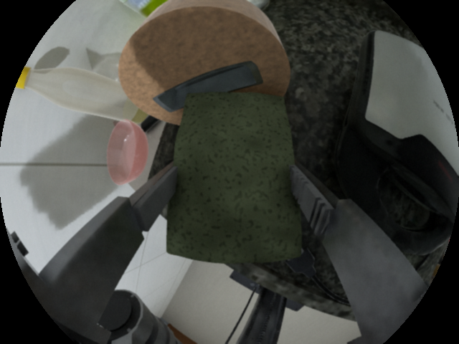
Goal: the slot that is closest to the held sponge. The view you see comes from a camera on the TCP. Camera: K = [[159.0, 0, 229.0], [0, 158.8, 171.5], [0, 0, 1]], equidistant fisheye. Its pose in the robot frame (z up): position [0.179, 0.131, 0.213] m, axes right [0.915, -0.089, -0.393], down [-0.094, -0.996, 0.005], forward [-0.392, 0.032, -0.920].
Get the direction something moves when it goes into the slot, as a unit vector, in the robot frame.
[0.00, 0.98, -0.20]
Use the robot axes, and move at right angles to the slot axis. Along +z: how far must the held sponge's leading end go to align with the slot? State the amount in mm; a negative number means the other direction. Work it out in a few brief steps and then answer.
Move right ≈ -24.7 mm, along [0.88, -0.10, -0.46]
Move to the far side ≈ -6.7 mm, along [-0.47, -0.18, -0.86]
z: -24.7 × -0.46 + -6.7 × -0.86 = 17.1 mm
Final answer: 17.1
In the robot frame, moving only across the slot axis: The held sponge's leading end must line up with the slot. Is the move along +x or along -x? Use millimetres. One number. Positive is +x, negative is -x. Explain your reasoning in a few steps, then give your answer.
Move right ≈ -24.7 mm, along [0.88, -0.10, -0.46]
Move to the far side ≈ -6.7 mm, along [-0.47, -0.18, -0.86]
x: -24.7 × 0.88 + -6.7 × -0.47 = -18.6 mm
Final answer: -18.6
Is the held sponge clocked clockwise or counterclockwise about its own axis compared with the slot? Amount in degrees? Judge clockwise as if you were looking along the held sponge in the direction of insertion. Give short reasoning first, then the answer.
Across its leading end, its midline runs from [188, 101] to [281, 101]
Matched to the slot, that would run from [195, 110] to [282, 89]
So it's rolled about 21° clockwise
Final answer: 21 degrees clockwise
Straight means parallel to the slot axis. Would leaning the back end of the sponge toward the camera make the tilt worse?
Yes
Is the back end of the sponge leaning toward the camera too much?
Yes
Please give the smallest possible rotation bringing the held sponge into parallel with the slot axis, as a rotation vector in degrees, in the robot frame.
[4, 0, 0]
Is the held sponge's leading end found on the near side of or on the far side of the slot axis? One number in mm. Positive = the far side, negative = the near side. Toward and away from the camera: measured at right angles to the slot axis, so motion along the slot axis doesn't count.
6.7
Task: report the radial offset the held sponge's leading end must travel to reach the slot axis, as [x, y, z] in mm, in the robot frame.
[-18.6, 3.5, 17.2]
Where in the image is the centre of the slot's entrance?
[202, 88]
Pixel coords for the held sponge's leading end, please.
[234, 99]
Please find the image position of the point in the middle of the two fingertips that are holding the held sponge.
[235, 168]
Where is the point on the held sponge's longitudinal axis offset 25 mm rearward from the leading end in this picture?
[234, 126]
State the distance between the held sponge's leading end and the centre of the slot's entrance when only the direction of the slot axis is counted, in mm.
3.9
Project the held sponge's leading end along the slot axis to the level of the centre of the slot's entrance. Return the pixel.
[234, 95]
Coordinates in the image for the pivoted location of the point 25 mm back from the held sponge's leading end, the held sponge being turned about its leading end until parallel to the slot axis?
[235, 127]
